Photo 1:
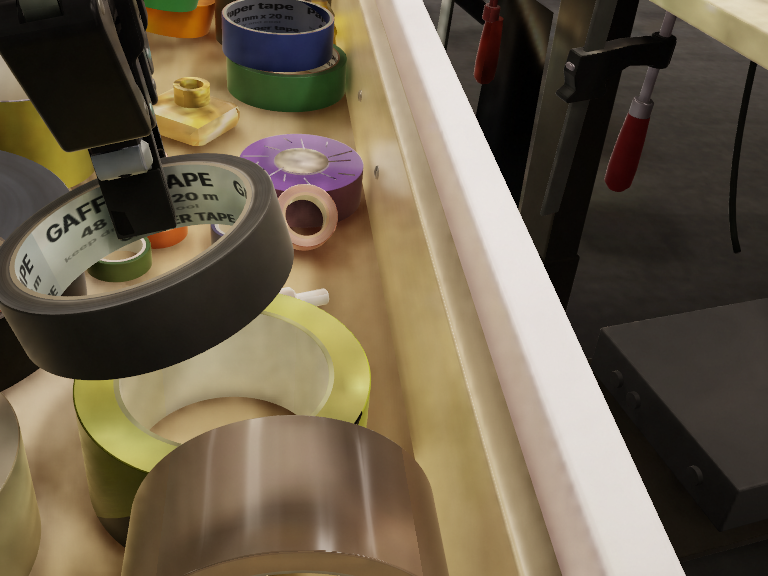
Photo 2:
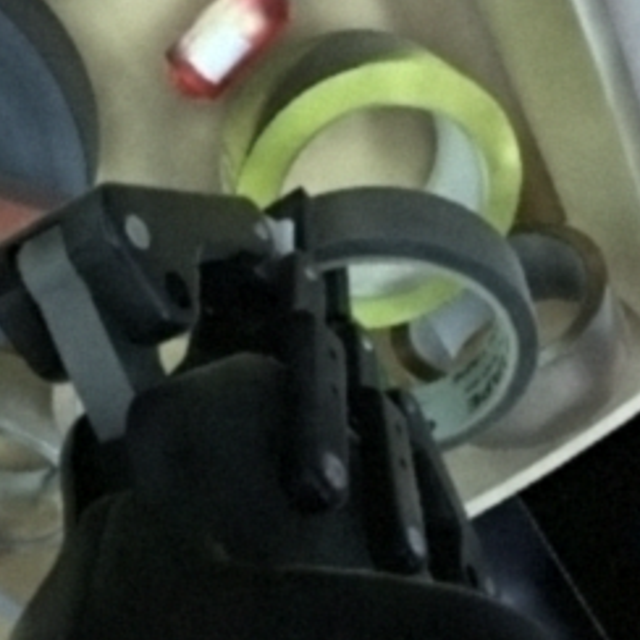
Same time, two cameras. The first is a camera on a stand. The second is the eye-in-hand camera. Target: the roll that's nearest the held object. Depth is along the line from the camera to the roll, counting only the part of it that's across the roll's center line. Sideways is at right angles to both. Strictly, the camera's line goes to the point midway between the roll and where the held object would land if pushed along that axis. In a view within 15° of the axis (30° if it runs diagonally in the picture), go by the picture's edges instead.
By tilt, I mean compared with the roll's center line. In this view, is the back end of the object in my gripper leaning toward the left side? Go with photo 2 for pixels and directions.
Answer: Yes
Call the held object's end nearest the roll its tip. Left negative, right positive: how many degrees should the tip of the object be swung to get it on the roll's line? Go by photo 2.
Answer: -16°
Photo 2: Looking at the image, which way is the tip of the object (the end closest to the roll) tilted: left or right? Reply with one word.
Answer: right
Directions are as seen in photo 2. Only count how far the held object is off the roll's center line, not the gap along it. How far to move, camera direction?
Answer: 6 mm toward the camera.
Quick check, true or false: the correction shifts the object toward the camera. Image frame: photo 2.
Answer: True
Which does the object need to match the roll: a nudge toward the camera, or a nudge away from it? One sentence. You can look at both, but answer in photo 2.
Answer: It needs a nudge toward the camera.
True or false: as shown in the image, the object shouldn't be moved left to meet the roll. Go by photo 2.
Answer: True
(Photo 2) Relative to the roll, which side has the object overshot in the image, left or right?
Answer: Left
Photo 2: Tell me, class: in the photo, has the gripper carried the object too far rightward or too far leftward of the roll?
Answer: It has carried it too far leftward.
